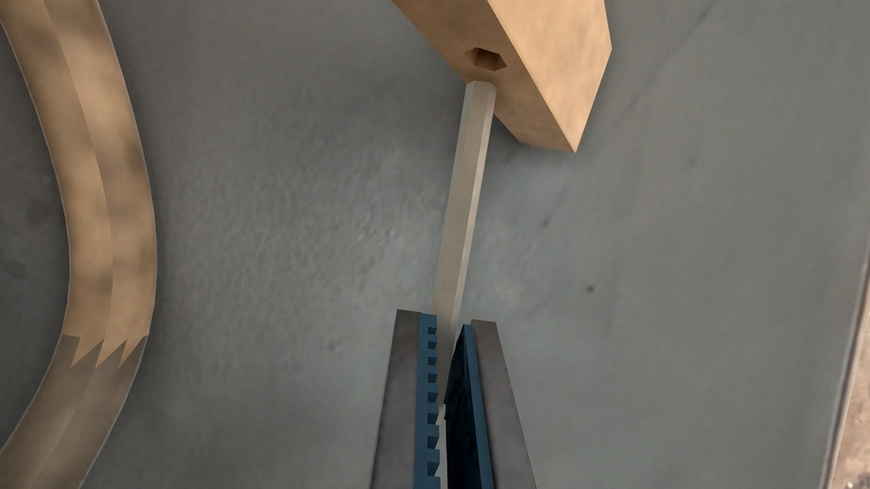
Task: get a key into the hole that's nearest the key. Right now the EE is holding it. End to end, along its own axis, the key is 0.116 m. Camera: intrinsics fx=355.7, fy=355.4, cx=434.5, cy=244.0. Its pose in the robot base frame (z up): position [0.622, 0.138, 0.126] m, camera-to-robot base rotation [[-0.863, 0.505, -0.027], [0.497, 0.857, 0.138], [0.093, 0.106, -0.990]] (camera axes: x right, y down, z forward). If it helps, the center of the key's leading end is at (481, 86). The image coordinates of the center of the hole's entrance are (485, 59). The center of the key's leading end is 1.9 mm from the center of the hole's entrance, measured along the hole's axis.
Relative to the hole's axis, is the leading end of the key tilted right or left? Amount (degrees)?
left, 9°

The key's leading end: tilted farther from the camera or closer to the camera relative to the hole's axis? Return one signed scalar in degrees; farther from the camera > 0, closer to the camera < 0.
-1

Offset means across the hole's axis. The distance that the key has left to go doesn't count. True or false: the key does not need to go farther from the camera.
True

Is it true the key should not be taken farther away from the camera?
Yes

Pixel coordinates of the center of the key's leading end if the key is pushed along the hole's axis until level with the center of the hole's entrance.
(484, 78)

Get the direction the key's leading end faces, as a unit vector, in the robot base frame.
[-0.62, -0.78, -0.01]

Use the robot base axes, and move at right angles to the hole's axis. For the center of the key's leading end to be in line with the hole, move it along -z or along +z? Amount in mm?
+z, 9.0 mm

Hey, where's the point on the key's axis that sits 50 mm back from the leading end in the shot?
(448, 294)

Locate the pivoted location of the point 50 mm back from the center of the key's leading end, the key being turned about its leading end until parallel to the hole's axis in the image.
(416, 287)

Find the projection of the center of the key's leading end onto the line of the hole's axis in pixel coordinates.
(482, 68)

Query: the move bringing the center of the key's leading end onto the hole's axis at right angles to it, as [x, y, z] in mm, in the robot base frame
[1.3, -1.4, 9.0]

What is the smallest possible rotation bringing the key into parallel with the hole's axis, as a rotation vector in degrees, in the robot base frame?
[0, 0, -9]
